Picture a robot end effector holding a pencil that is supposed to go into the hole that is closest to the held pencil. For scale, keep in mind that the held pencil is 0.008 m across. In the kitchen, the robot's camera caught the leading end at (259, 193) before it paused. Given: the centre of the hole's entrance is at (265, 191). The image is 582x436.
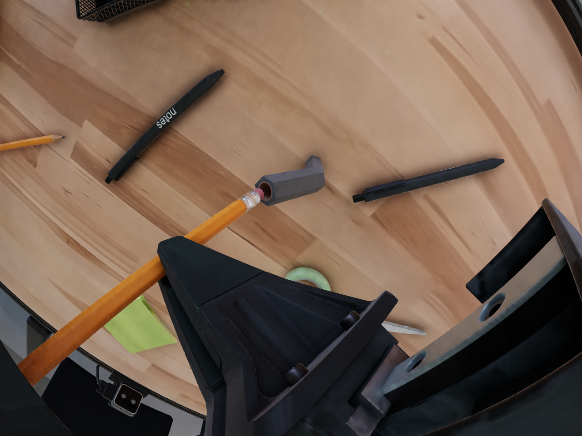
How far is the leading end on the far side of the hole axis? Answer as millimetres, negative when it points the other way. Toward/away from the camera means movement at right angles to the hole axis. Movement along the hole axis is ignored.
-0.1
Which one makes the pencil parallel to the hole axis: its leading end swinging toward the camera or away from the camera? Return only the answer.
Toward
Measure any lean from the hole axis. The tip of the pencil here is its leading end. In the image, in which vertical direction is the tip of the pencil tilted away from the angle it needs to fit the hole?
Up
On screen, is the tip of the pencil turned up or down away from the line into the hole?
up
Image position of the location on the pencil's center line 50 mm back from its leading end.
(198, 237)
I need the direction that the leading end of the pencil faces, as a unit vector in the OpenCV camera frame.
[0.43, -0.43, 0.80]
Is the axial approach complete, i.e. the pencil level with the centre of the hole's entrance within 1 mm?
No
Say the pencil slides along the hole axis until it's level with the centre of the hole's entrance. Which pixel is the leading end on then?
(265, 191)
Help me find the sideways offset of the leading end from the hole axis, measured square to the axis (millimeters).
0.4 mm
